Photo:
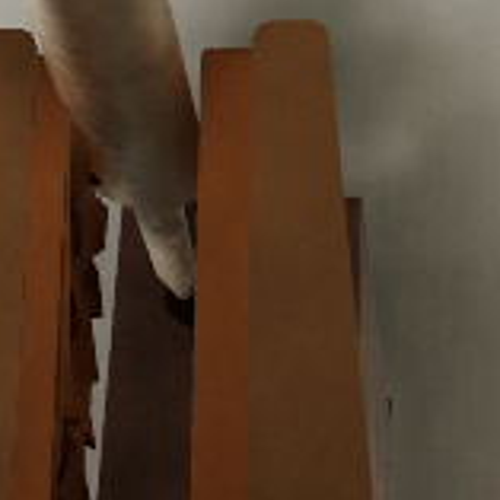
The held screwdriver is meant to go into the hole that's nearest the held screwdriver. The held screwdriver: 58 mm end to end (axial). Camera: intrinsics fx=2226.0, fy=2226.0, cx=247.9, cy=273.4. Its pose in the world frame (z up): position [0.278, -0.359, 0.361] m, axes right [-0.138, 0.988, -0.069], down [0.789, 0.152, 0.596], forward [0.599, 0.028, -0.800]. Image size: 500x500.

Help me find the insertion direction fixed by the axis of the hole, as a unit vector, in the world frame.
[0.88, 0.20, -0.42]

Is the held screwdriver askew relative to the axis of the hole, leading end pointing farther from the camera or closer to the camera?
Farther

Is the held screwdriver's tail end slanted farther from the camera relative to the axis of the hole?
No

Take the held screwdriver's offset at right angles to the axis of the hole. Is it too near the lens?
Yes

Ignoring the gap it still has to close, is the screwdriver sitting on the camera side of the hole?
Yes

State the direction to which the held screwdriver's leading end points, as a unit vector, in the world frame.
[0.85, 0.17, -0.50]
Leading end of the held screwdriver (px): [183, 294]
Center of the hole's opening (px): [214, 301]
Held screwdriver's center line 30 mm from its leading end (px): [123, 91]
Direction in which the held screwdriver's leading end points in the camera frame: [0.09, 0.39, 0.92]
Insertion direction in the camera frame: [0.11, 0.48, 0.87]
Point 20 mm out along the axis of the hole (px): [177, 159]
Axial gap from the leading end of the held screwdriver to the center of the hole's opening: 8.4 mm
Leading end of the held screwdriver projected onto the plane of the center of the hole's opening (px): [199, 348]
